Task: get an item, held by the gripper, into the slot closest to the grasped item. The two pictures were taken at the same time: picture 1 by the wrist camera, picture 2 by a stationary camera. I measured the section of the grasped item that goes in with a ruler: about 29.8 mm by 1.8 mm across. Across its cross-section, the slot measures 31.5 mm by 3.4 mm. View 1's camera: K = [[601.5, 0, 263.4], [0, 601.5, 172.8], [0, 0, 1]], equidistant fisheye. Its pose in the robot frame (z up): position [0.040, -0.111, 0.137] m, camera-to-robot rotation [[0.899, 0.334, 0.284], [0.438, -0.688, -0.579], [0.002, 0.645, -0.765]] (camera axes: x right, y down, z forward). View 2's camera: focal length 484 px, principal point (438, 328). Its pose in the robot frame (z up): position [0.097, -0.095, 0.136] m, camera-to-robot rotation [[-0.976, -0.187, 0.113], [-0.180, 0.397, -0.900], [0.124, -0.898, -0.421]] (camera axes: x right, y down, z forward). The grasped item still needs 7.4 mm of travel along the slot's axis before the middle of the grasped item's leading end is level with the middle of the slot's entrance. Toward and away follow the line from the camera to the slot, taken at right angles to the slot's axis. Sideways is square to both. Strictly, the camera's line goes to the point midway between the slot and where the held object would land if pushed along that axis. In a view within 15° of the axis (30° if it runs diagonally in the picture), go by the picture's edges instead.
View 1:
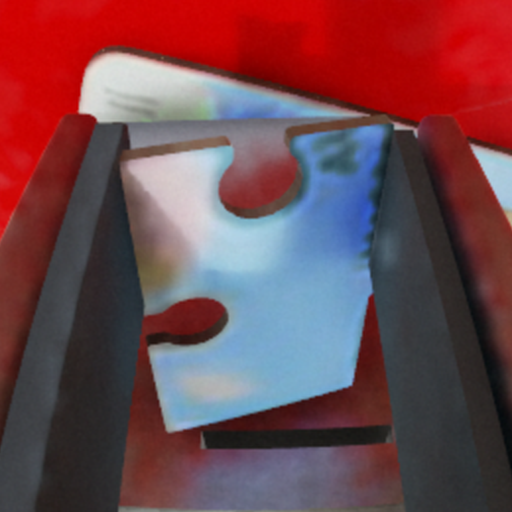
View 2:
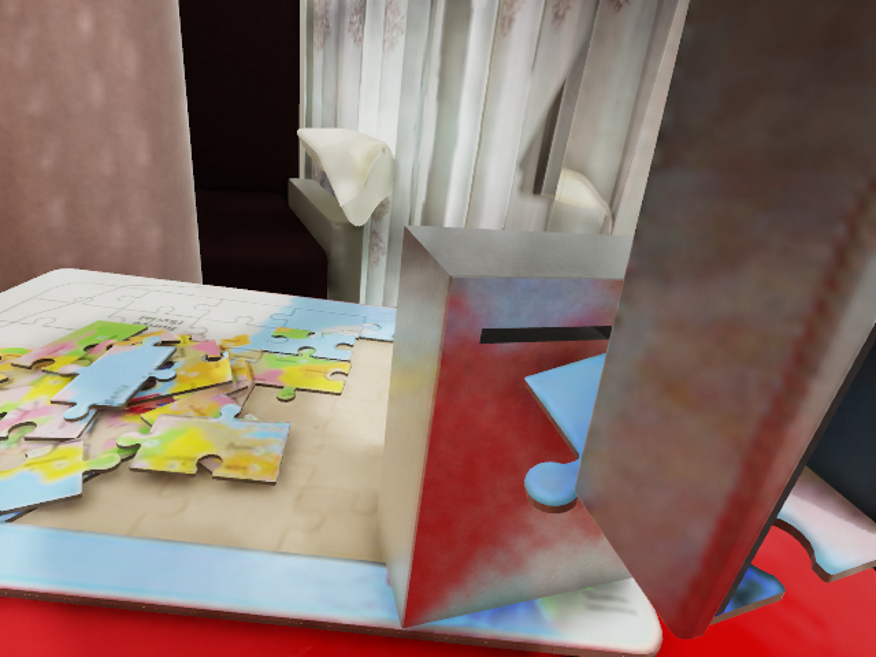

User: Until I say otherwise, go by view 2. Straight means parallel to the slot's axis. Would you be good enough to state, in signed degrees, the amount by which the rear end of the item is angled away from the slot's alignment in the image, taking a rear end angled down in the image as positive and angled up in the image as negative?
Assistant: +5°
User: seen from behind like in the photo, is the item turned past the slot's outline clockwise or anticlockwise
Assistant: anticlockwise
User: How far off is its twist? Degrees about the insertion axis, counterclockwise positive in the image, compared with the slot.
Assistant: +16
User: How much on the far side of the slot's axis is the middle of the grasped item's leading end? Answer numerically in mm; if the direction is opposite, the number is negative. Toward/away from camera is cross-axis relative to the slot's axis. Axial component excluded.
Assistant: 6.1
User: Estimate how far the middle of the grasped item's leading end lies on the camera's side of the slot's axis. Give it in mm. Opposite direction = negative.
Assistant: -6.1
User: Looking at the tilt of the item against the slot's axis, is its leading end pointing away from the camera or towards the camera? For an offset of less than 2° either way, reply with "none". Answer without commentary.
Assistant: none
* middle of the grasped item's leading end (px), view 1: (258, 408)
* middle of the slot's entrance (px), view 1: (297, 438)
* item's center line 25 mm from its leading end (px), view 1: (261, 305)
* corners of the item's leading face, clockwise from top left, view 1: (164, 423), (343, 382), (347, 391), (166, 433)
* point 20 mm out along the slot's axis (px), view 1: (299, 378)
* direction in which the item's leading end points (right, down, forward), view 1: [-0.02, 0.80, 0.60]
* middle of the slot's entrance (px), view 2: (549, 334)
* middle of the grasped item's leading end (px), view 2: (590, 358)
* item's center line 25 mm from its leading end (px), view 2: (667, 442)
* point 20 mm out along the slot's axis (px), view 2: (604, 385)
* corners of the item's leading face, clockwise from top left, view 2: (523, 372), (655, 337), (654, 344), (523, 379)
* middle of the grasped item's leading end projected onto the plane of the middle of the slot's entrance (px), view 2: (571, 341)
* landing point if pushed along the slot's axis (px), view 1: (259, 429)
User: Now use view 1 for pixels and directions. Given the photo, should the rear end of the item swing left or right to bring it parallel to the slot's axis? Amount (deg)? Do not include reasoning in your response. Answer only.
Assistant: 3° left
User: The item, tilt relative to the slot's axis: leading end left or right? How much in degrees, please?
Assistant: 3° left
